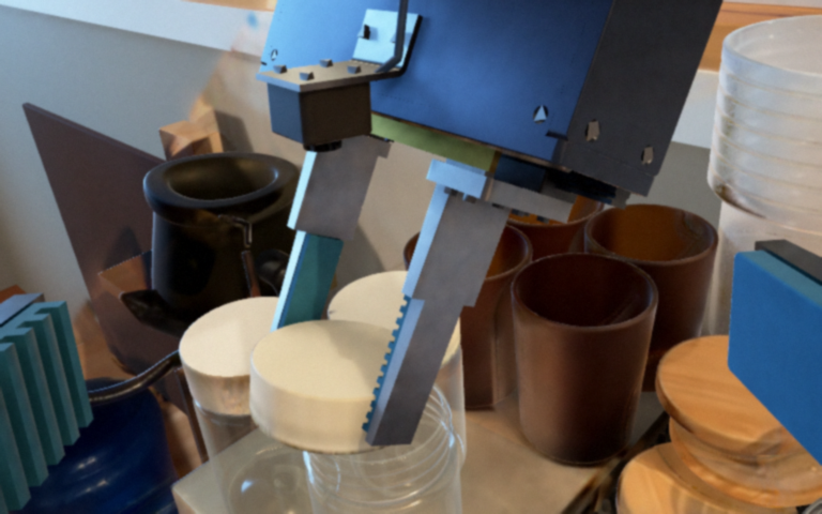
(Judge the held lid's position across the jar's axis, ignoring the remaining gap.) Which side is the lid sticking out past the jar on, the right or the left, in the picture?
left

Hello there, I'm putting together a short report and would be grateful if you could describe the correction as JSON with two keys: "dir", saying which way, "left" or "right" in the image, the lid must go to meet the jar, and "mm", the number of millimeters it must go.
{"dir": "right", "mm": 14.2}

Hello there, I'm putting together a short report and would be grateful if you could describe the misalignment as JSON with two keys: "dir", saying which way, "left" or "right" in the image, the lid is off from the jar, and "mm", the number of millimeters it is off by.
{"dir": "left", "mm": 14.2}

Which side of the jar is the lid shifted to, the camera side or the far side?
The camera side, 9.4 mm.

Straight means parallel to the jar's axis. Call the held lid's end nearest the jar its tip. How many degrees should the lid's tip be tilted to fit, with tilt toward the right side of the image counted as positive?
11°

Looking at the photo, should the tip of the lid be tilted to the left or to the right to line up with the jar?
To the right.

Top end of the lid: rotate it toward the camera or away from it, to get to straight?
Toward
